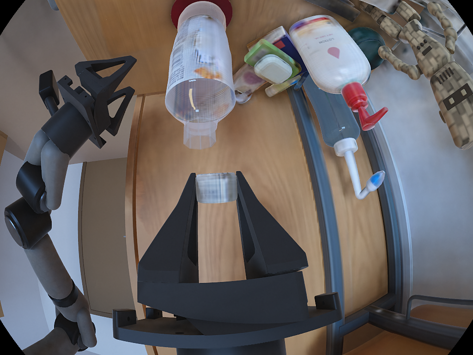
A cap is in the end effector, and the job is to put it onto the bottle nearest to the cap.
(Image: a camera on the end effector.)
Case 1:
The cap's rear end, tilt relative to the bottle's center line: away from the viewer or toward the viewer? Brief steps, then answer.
If it were straight, the cap would be seen about 72° from end-on
It's seen about 89° from end-on
Its rear end leans 89 - 72 = 17° away from the viewer, so its leading end points toward the viewer
Final answer: Away

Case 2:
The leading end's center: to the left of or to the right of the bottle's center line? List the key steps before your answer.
Leading end at (215, 173), bottle at (199, 142)
Gap along the axis ≈ 24.0 mm
Pushed straight on, it lands at (213, 142)
Its miss has a component of 13.9 px to the right
Scale that way ≈ 1.35 px/mm
Offset = 13.9 / 1.35 = 10.3 mm
Final answer: Right
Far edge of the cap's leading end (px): (215, 174)
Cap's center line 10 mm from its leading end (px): (216, 187)
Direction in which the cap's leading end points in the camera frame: [-0.05, -1.00, 0.00]
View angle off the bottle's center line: 63°
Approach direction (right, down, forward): [-0.10, -0.95, 0.28]
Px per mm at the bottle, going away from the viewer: 0.6
